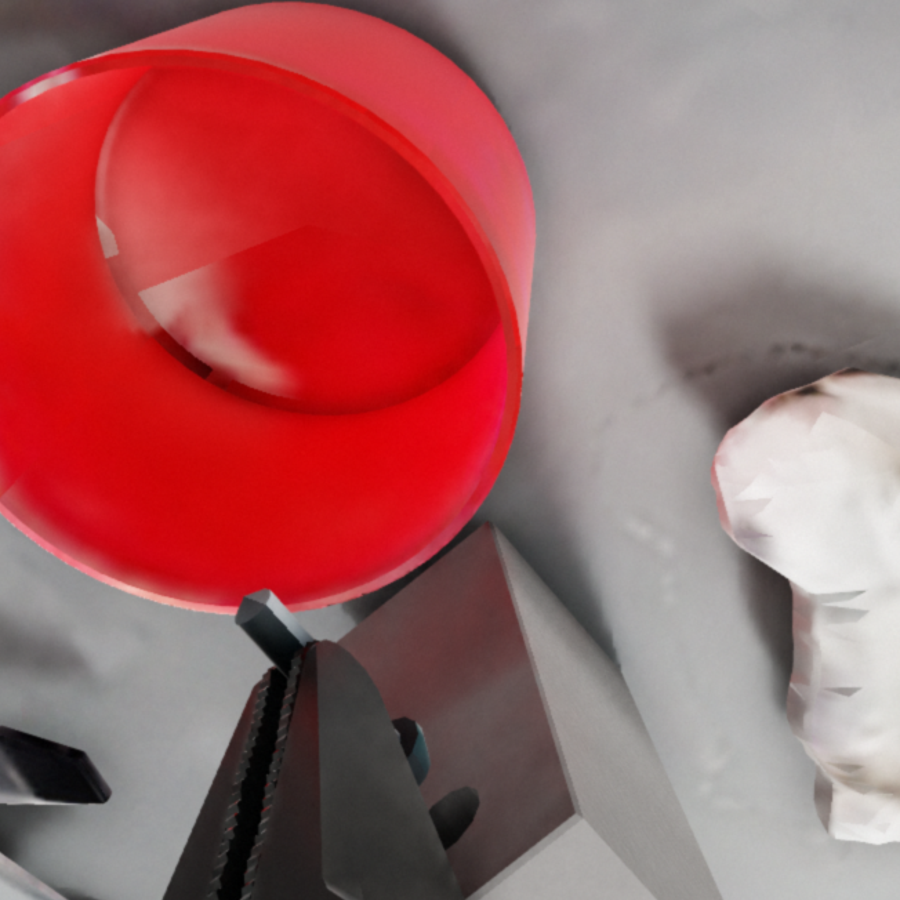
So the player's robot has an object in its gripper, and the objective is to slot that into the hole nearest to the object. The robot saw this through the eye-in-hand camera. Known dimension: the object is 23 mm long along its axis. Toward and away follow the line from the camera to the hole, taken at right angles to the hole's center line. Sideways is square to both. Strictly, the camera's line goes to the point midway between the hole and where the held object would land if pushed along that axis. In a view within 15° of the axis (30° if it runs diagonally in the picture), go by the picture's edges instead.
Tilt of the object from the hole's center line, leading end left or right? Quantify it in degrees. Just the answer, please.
0.8° left
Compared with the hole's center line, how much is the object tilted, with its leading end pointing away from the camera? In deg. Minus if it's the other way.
+5.1
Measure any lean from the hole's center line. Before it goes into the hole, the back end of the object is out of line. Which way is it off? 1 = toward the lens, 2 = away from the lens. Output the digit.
1
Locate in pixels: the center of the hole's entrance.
(444, 823)
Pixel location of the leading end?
(410, 779)
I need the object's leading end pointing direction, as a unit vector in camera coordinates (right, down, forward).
[0.58, 0.75, 0.31]
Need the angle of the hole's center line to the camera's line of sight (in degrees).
64.7
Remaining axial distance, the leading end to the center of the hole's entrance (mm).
5 mm
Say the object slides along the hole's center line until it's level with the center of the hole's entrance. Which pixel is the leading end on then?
(448, 820)
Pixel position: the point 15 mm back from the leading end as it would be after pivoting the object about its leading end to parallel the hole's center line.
(296, 657)
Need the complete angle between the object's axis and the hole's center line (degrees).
5.2
